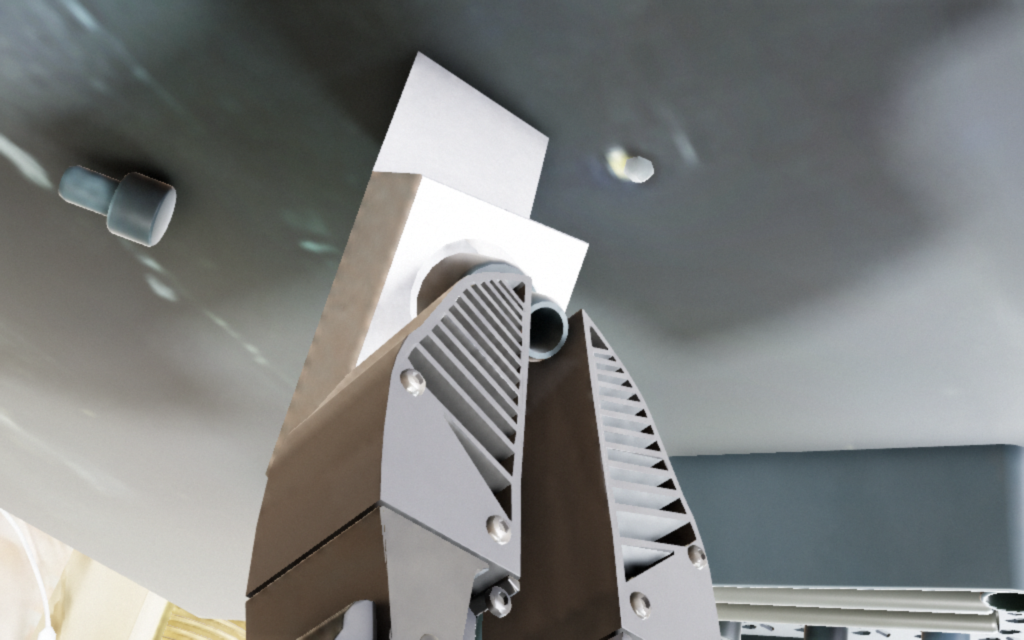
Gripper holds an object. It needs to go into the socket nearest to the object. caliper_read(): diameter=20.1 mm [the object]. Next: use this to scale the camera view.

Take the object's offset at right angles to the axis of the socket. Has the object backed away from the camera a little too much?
No
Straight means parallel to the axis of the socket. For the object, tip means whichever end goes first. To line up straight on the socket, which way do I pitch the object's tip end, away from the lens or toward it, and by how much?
Away from the lens, 4.0°
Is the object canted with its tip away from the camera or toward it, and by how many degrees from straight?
Tip toward the camera, 4.0°
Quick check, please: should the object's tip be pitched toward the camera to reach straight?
No
